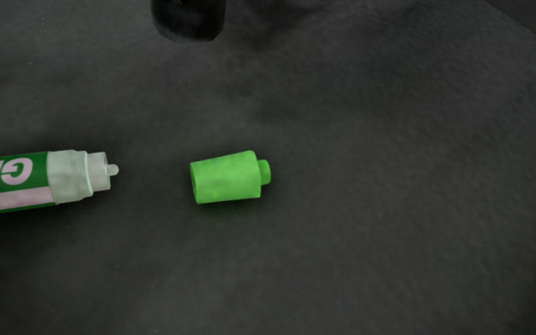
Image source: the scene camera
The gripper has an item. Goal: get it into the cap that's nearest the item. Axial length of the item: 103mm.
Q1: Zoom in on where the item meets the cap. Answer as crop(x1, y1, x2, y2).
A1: crop(0, 20, 270, 290)
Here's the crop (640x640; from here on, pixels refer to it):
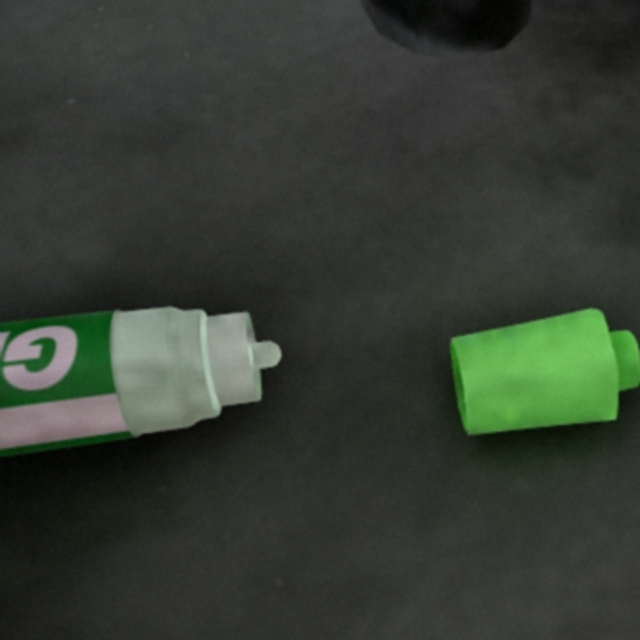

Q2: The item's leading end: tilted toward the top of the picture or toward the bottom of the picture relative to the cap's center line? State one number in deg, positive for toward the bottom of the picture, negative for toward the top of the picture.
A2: 1

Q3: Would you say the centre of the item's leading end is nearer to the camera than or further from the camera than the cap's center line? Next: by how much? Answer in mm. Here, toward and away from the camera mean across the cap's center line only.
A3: Can't tell exactly from this view: somewhere between 6 mm nearer and 6 mm further. A closer look or another angle would help.

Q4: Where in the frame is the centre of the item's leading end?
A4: [281, 352]

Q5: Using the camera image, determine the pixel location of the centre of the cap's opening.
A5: [459, 386]

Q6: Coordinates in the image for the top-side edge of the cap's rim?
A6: [452, 342]

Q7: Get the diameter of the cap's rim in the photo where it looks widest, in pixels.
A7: 89

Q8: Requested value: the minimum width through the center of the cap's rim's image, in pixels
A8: 8

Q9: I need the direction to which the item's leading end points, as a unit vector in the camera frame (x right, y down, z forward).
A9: [0.95, -0.13, 0.29]

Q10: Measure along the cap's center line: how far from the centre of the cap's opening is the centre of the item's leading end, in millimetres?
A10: 24 mm

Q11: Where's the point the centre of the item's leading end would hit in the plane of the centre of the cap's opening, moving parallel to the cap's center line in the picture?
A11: [451, 328]

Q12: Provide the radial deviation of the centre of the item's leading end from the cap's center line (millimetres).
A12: 9
